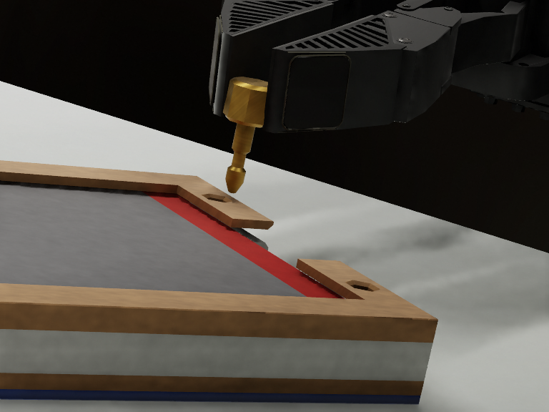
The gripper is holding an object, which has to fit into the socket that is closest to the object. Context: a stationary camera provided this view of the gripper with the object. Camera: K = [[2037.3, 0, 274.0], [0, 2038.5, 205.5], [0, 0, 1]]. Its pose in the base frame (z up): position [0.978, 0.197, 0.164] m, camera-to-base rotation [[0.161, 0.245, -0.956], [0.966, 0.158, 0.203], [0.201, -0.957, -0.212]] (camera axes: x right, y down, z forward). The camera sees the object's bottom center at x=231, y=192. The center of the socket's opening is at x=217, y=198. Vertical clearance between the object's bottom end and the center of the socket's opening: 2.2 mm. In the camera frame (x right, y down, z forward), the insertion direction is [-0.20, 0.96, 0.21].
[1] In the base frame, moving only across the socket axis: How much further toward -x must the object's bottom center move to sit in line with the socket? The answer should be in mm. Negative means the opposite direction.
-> -1.4

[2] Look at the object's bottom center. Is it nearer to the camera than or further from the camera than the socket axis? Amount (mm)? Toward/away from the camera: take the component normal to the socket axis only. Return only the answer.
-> 2.2 mm further

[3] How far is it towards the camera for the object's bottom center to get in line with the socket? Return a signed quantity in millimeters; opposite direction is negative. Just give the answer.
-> 2.2

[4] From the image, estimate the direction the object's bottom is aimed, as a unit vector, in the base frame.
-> [-0.01, 0.00, -1.00]

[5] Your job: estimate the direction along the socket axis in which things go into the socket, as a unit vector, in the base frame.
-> [0.00, 0.00, -1.00]

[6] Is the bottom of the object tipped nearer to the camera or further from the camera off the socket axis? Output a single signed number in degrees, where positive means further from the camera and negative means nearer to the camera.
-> 1

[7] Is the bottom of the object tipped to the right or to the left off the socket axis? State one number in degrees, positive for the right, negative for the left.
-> 0

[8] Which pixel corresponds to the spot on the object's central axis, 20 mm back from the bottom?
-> x=244, y=132

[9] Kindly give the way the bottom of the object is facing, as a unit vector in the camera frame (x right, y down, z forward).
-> [-0.21, 0.95, 0.22]

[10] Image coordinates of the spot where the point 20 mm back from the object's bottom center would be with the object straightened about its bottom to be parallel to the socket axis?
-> x=244, y=132

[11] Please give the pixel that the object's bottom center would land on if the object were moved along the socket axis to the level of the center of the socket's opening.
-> x=230, y=199
